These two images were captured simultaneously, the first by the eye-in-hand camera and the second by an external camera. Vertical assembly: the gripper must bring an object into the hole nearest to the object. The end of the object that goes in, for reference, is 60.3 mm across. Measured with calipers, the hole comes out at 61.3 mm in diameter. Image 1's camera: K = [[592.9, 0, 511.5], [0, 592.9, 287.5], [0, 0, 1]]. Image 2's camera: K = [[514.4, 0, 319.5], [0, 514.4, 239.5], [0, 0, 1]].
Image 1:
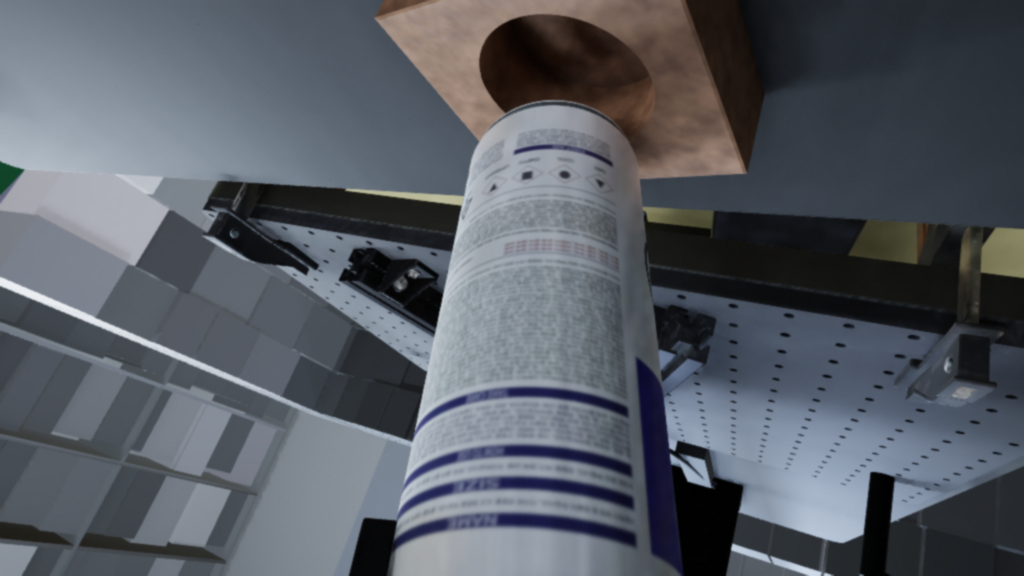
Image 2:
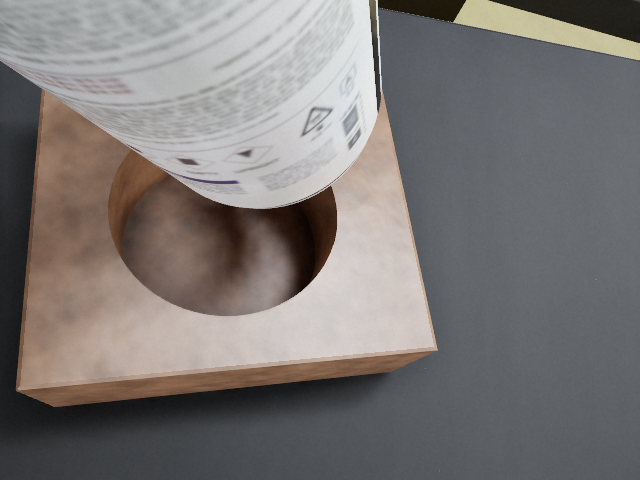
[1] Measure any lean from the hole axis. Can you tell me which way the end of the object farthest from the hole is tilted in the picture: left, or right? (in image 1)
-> Right
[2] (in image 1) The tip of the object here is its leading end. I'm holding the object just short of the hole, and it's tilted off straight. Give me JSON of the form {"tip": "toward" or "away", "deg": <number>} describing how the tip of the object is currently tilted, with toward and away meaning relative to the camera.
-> {"tip": "away", "deg": 24}
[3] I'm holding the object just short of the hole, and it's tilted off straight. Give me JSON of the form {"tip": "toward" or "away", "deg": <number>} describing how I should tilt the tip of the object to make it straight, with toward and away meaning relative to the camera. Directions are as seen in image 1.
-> {"tip": "toward", "deg": 24}
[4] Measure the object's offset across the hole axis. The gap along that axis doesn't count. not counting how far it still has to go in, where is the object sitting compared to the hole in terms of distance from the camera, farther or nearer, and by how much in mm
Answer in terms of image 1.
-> farther, 23.4 mm
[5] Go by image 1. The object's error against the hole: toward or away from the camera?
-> Away
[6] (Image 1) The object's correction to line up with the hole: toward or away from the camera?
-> Toward
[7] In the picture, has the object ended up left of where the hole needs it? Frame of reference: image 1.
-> No
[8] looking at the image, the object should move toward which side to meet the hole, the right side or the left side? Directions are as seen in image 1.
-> the left side
